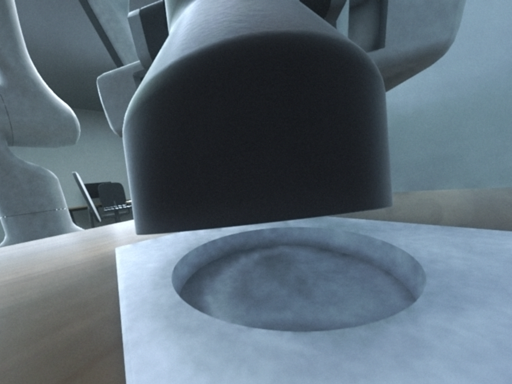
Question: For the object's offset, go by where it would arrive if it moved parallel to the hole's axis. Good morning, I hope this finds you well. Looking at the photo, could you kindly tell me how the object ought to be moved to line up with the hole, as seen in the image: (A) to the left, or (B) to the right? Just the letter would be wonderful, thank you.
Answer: B
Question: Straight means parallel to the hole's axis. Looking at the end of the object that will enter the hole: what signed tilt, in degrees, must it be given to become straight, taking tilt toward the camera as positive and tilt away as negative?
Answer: -11°
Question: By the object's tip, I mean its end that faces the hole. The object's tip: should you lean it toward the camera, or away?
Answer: away
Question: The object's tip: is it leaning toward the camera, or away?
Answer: toward
